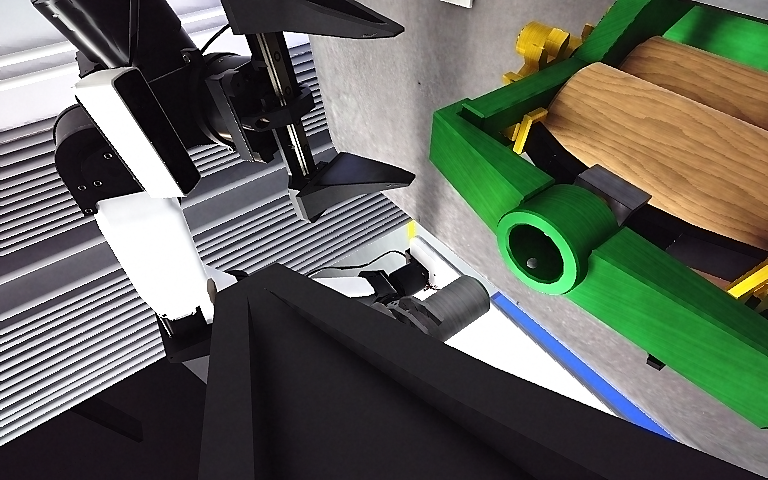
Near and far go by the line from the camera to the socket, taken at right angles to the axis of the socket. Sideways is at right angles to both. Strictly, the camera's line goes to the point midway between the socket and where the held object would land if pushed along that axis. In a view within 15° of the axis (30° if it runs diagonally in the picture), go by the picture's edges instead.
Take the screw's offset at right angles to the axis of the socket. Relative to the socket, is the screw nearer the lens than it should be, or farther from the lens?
Nearer

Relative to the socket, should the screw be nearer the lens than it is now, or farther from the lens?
Farther

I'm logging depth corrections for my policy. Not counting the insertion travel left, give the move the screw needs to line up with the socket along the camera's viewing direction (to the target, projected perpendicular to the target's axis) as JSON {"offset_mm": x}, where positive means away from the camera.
{"offset_mm": 2.9}
